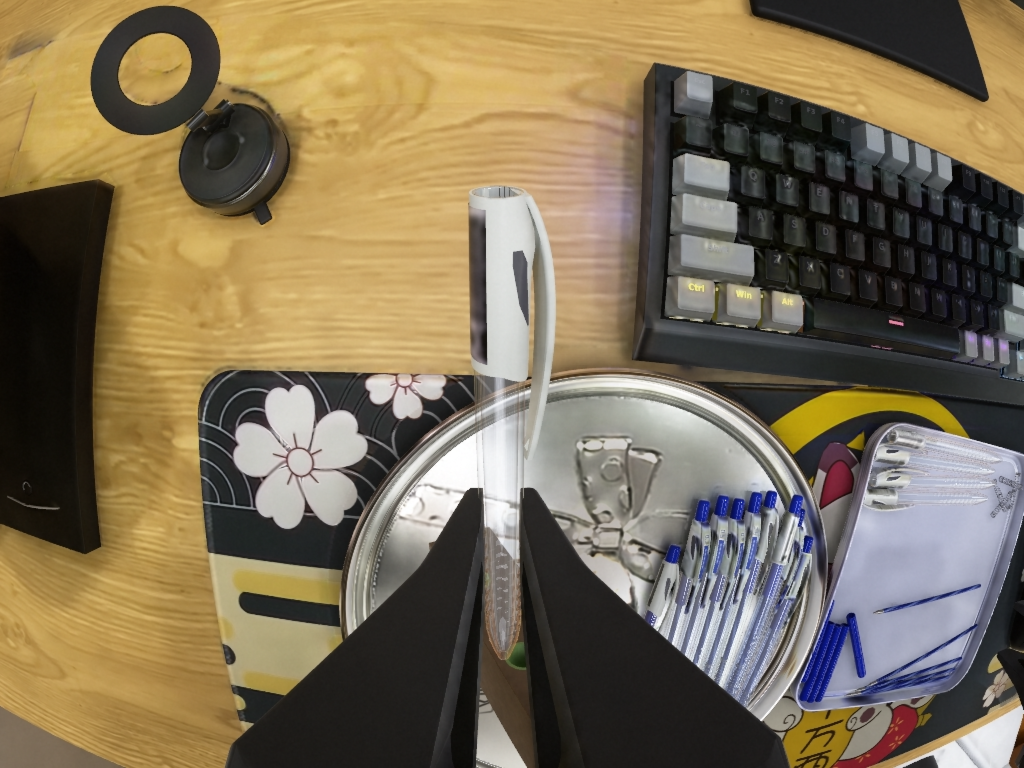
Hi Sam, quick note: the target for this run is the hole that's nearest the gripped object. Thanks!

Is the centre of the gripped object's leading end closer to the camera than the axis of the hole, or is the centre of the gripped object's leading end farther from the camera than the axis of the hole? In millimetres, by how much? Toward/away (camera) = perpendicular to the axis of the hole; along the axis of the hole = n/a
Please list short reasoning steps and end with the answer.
Leading end at (503, 655), hole at (523, 655)
Gap along the axis ≈ 12.5 mm
Pushed straight in, it lands at (504, 679)
Its miss has a component of 23.6 px closer to the camera
Scale that way ≈ 2.37 px/mm
Offset = 23.6 / 2.37 = 10.0 mm
Answer: closer, 10.0 mm
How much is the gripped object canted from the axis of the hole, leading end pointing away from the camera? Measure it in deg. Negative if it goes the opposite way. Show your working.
If it were straight, the gripped object would be seen about 40° from end-on
It's seen about 26° from end-on
Its rear end leans 40 - 26 = 14° closer to the camera, so its leading end points farther from the camera
Answer: 14
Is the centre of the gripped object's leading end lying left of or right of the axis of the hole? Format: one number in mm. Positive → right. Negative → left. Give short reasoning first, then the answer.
Leading end at (503, 655), hole at (523, 655)
Gap along the axis ≈ 12.5 mm
Pushed straight in, it lands at (504, 679)
Its miss has a component of 19.0 px left
Scale that way ≈ 3.17 px/mm
Offset = 19.0 / 3.17 = 6.0 mm
Answer: -6.0
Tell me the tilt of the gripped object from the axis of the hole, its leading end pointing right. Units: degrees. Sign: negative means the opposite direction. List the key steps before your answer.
Leading end at (503, 655)
50 mm back along its center line: (502, 556)
If it were straight, that would be at (499, 521)
The difference has a component of 3.2 px right
At about 4.35 px/mm, that's 3.2 / 4.35 = 0.7 mm
Its rear end leans asin(0.7 / 50) = 1° that way, so its leading end points left
Answer: -1
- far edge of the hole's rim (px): (523, 644)
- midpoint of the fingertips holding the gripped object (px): (501, 509)
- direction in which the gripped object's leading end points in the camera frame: [-0.01, 0.83, 0.56]
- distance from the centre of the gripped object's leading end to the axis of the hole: 11.6 mm
